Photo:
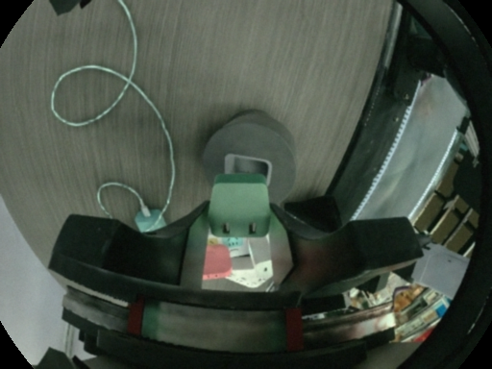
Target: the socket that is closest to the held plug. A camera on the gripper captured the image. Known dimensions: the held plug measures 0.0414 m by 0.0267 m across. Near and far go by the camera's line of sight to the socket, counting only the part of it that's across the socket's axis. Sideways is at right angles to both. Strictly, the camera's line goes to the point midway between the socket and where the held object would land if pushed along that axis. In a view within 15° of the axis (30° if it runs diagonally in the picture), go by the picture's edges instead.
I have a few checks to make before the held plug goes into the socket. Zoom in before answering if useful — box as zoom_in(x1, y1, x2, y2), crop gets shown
zoom_in(180, 130, 310, 260)
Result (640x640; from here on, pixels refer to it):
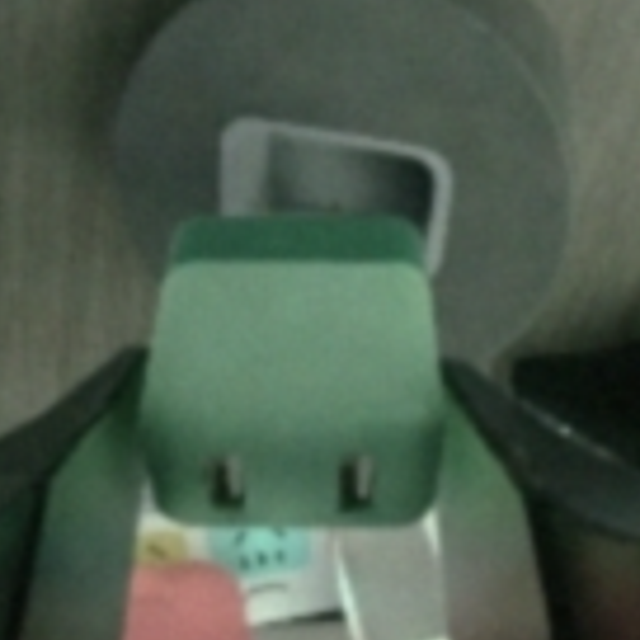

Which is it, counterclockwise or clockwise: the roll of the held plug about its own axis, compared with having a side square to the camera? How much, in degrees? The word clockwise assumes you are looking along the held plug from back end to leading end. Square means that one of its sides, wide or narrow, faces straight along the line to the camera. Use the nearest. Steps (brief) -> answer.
Across its leading end, its midline runs from (261, 215) to (338, 215)
Square to the camera, that would run from (261, 214) to (338, 216)
So it's rolled about 2° counterclockwise
Answer: counterclockwise, 2°

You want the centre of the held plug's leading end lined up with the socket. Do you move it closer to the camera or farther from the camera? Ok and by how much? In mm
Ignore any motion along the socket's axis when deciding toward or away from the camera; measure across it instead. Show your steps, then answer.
Leading end at (300, 215), socket at (330, 202)
Gap along the axis ≈ 23.4 mm
Pushed straight in, it lands at (332, 162)
Its miss has a component of 35.6 px closer to the camera
Scale that way ≈ 4.18 px/mm
Offset = 35.6 / 4.18 = 8.5 mm
Answer: farther, 8.5 mm

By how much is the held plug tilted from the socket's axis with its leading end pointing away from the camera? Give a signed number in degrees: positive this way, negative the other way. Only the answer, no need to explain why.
-1

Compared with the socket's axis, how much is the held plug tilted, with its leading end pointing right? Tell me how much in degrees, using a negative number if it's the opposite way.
-17
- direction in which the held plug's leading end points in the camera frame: [0.00, -0.64, 0.77]
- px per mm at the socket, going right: 4.8
